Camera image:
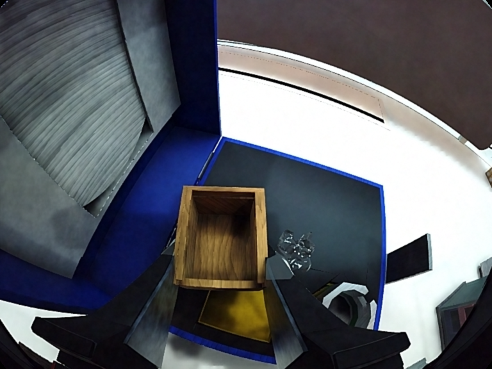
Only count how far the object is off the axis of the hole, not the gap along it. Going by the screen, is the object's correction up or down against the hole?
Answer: The correction is down on the screen.
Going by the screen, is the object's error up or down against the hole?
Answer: The error is up on the screen.
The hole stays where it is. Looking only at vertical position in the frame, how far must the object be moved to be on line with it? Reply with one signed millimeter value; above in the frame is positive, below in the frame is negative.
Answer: -29.1 mm
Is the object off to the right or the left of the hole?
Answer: It's off to the left.
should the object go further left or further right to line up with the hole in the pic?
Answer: further right
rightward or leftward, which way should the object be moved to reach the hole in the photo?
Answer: rightward
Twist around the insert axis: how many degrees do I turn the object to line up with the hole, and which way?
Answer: 17.2°, clockwise
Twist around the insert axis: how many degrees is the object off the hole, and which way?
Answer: 17.2°, counterclockwise
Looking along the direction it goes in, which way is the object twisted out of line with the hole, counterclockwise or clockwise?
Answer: It's twisted 17.2° counterclockwise out of line.
